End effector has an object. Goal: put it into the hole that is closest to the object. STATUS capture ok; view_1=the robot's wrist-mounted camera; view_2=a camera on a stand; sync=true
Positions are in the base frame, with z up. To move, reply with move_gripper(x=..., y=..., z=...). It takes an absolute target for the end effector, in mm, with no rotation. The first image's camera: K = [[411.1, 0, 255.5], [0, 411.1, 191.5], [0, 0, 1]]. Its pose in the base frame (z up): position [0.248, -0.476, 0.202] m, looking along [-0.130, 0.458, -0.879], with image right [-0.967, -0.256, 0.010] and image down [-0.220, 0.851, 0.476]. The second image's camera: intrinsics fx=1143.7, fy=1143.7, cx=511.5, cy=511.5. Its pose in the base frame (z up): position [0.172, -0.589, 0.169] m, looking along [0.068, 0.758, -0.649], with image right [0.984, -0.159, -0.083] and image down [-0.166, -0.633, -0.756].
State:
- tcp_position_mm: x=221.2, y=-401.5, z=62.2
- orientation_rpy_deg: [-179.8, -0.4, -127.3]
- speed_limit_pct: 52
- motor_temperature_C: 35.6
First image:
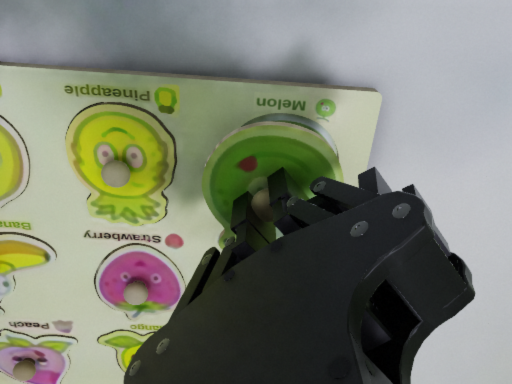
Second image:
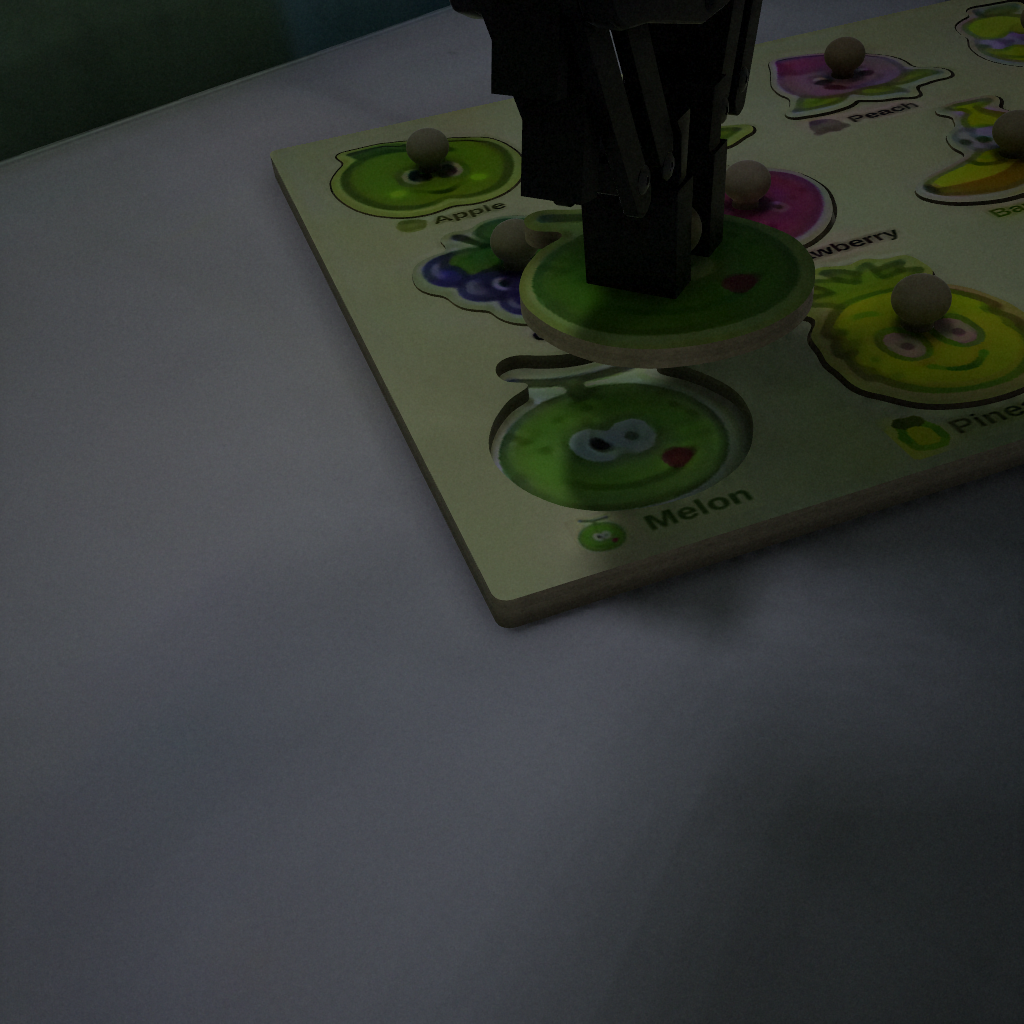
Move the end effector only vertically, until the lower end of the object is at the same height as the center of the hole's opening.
move_gripper(x=221.2, y=-401.5, z=27.1)
